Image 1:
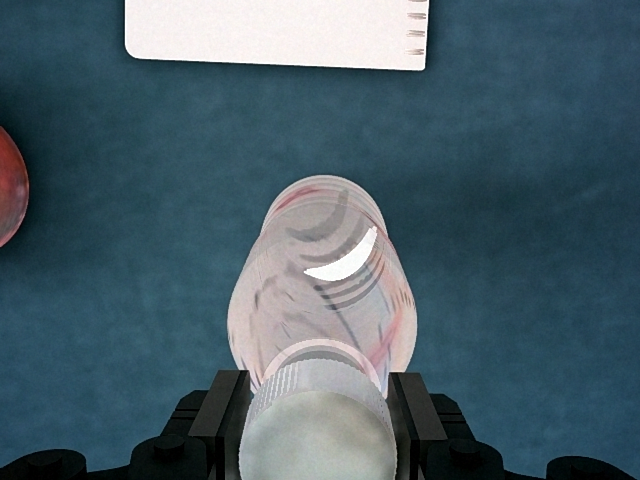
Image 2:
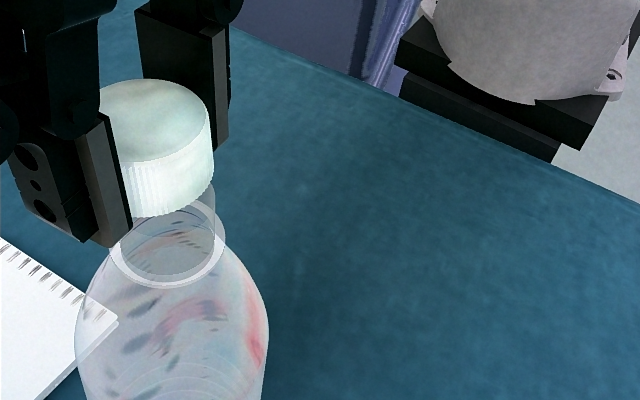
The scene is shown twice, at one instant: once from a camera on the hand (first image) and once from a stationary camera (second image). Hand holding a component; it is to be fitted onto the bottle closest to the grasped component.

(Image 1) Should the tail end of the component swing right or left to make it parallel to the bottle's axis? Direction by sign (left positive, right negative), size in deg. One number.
0
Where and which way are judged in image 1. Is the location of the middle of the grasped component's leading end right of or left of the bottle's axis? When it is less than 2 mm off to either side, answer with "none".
none
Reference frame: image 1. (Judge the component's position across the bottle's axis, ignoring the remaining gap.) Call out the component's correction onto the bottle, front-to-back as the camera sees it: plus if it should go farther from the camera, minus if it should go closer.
+5 mm
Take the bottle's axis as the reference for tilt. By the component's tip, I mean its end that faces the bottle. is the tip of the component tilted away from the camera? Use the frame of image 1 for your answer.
yes
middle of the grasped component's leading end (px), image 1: [318, 427]
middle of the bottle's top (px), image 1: [320, 396]
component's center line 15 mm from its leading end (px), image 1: [318, 458]
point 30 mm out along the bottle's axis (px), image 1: [319, 459]
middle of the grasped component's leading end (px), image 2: [149, 171]
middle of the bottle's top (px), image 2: [167, 236]
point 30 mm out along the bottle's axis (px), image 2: [162, 162]
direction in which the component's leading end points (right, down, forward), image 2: [-0.05, 0.69, 0.72]
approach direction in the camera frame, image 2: [-0.13, 0.65, 0.75]
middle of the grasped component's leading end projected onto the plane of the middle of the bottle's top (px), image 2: [154, 229]
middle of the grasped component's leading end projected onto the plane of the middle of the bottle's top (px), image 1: [319, 380]
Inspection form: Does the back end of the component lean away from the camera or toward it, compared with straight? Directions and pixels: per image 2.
The back end leans 4° away from the camera.
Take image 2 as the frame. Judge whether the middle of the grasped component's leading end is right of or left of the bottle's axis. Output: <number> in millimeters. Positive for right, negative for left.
-3
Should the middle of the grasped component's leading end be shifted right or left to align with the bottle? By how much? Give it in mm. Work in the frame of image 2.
right, 3 mm
